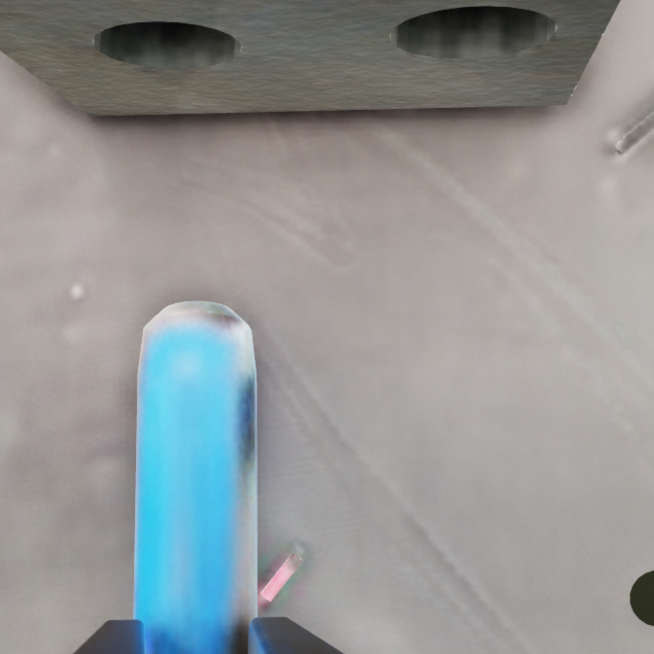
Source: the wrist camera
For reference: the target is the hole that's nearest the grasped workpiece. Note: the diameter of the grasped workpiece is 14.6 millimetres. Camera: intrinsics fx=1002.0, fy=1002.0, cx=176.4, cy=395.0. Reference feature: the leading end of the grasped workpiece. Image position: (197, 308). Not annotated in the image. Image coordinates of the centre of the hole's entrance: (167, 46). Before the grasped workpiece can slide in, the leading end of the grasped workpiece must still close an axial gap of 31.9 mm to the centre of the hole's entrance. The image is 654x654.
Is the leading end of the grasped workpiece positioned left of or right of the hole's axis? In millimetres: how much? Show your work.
Leading end at (197, 308), hole at (167, 46)
Gap along the axis ≈ 31.9 mm
Pushed straight in, it lands at (207, 52)
Its miss has a component of 40.1 px right
Scale that way ≈ 8.08 px/mm
Offset = 40.1 / 8.08 = 5.0 mm
=> 5.0 mm right

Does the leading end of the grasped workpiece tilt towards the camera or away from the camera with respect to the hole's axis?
away

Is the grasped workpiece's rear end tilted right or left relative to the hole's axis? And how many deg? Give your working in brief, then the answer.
Leading end at (197, 308)
30 mm back along its center line: (196, 548)
If it were straight, that would be at (188, 545)
The difference has a component of 6.4 px right
At about 8.16 px/mm, that's 6.4 / 8.16 = 0.8 mm
Its rear end leans asin(0.8 / 30) = 2° that way, so its leading end points left
=> 2 deg right

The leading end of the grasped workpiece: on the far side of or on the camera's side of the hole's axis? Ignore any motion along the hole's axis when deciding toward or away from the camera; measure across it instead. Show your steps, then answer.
Leading end at (197, 308), hole at (167, 46)
Gap along the axis ≈ 31.9 mm
Pushed straight in, it lands at (207, 52)
Its miss has a component of 3.7 px away from the camera
Scale that way ≈ 2.49 px/mm
Offset = 3.7 / 2.49 = 1.5 mm
=> far side
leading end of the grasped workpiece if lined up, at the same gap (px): (157, 306)
